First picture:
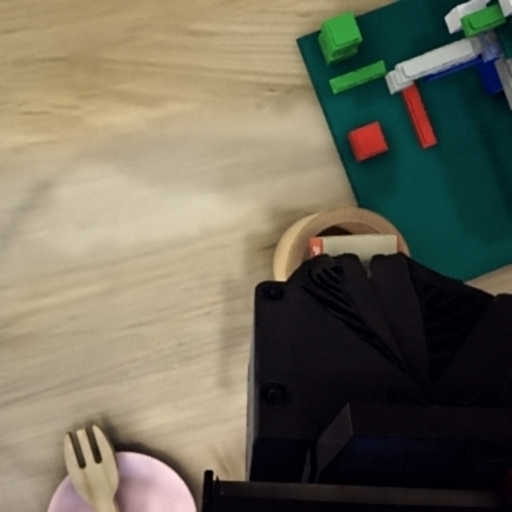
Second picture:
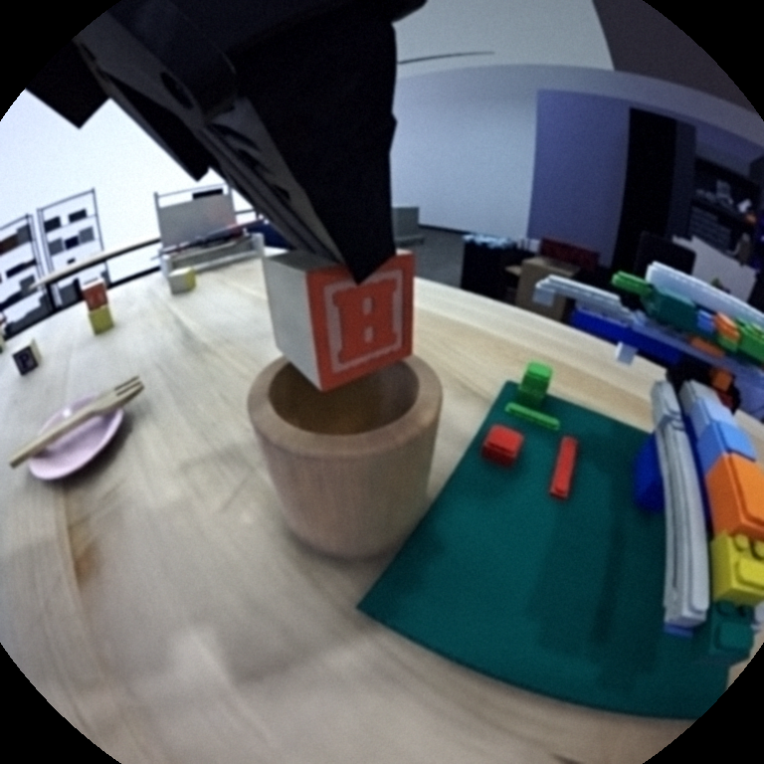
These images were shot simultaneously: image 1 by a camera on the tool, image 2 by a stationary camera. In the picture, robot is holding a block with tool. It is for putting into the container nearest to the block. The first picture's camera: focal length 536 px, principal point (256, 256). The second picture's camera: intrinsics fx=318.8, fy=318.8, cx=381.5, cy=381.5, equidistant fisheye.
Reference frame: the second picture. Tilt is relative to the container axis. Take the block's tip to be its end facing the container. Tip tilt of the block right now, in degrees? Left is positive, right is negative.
-1.9°

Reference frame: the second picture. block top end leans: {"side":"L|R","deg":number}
{"side":"L","deg":1.9}

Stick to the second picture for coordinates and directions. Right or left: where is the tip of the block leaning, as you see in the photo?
right

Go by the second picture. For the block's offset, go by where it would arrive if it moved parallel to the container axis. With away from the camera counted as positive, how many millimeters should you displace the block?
-4.2 mm

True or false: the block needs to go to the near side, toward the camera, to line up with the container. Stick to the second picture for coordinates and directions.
True
